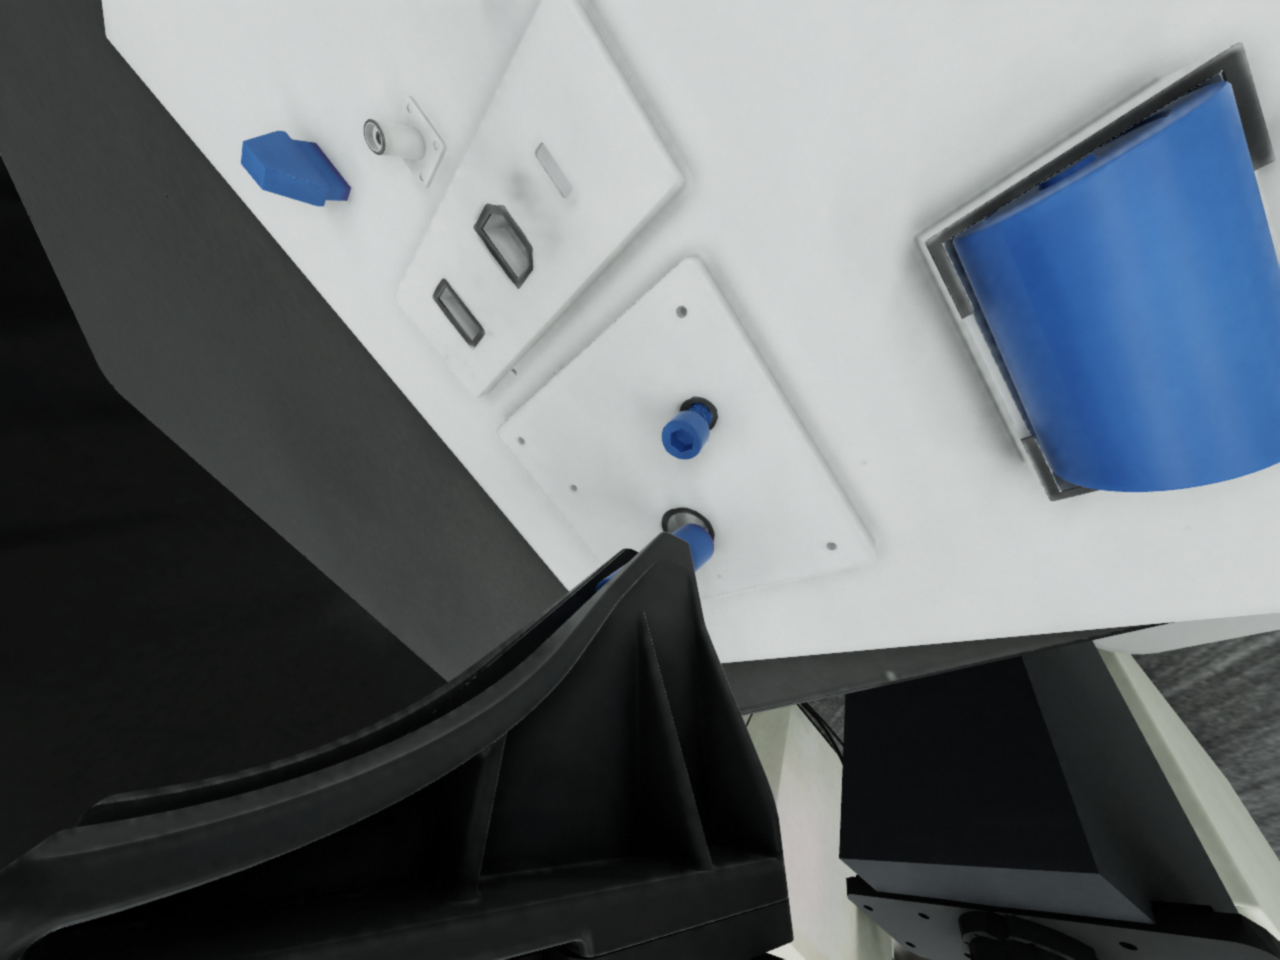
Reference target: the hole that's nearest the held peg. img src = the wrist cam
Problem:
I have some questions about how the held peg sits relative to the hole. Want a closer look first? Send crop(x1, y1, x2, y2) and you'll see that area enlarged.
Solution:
crop(640, 500, 750, 610)
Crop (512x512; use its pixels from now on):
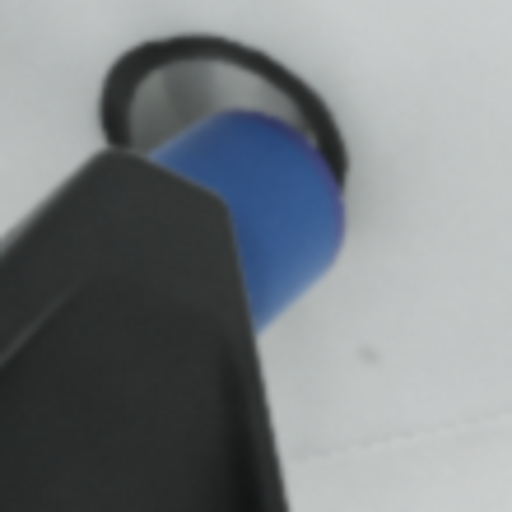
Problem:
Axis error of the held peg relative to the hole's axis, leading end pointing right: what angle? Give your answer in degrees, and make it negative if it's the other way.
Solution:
+15
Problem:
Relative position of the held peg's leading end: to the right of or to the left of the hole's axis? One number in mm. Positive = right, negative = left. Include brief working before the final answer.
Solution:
Leading end at (258, 200), hole at (221, 143)
Gap along the axis ≈ 5.2 mm
Pushed straight in, it lands at (277, 162)
Its miss has a component of 57.9 px right
Scale that way ≈ 12.06 px/mm
Offset = 57.9 / 12.06 = 4.8 mm
Answer: +4.8
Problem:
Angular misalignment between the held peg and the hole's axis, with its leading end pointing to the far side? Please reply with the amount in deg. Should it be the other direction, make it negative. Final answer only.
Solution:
+10
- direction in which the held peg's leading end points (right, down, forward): [0.57, -0.23, 0.79]
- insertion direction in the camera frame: [0.42, -0.50, 0.76]
